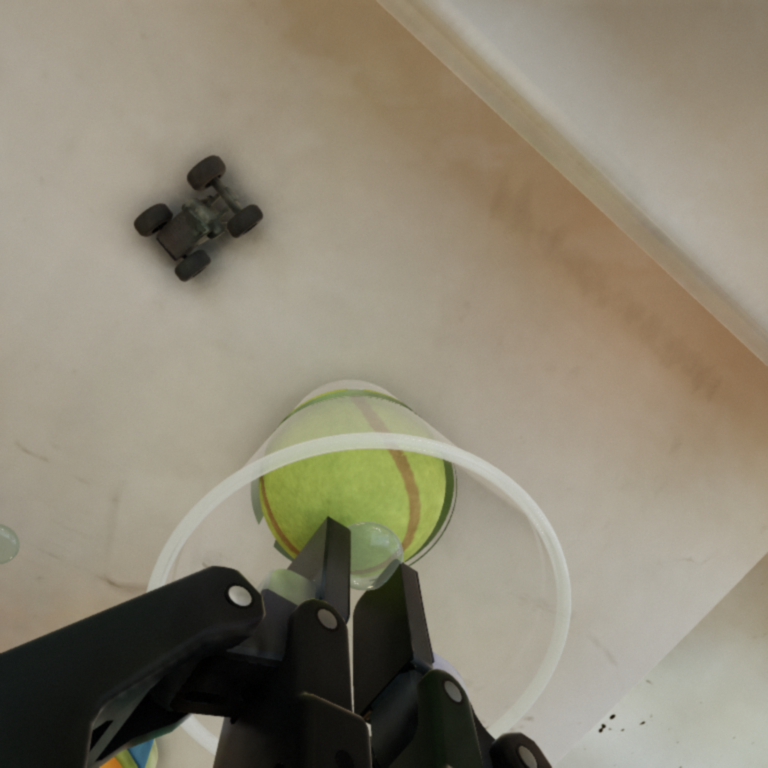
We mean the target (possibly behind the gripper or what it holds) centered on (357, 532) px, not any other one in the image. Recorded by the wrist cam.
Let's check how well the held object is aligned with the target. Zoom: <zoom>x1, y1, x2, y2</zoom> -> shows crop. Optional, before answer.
<zoom>310, 490, 430, 610</zoom>
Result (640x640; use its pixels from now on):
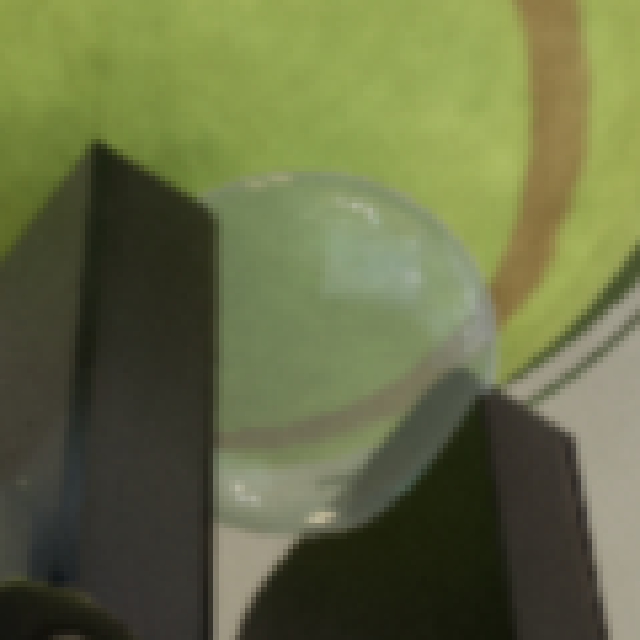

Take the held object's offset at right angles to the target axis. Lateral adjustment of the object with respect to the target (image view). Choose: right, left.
Left

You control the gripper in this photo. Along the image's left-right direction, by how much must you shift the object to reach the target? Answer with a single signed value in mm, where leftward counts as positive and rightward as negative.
+1.8 mm

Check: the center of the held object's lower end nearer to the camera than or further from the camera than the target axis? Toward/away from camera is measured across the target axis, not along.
further
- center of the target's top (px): (254, 227)
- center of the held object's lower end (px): (297, 321)
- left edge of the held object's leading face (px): (110, 341)
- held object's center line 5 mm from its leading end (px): (300, 377)
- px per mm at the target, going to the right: 18.2
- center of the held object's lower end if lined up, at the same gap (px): (260, 290)
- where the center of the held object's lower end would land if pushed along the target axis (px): (290, 257)
